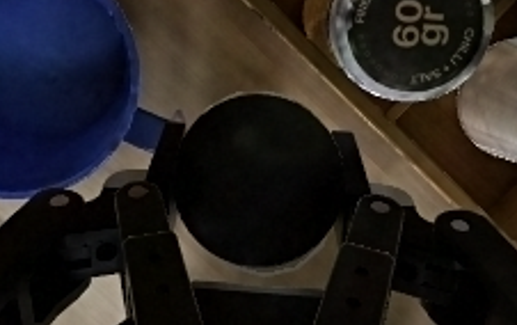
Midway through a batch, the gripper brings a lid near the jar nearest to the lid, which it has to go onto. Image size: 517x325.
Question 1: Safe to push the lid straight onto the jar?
No. Swing the lid's back end 8° further from the camera, pivoting on its leading end. Move the lid 17 mm further from the camera. Then guide it straight on.

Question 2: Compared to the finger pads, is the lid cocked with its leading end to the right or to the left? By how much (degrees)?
0°

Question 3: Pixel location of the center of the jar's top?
[266, 213]

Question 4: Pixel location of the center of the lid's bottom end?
[257, 171]

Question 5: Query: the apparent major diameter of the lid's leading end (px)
162

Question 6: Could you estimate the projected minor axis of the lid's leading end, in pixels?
159

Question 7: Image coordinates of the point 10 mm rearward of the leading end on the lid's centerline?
[257, 177]

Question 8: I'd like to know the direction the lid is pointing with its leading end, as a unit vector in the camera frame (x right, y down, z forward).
[0.04, -0.01, 1.00]

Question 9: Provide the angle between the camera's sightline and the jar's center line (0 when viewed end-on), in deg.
22

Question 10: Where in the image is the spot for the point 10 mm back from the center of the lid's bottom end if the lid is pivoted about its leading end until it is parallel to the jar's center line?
[259, 181]

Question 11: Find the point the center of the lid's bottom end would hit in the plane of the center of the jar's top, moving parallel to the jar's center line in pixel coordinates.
[255, 164]
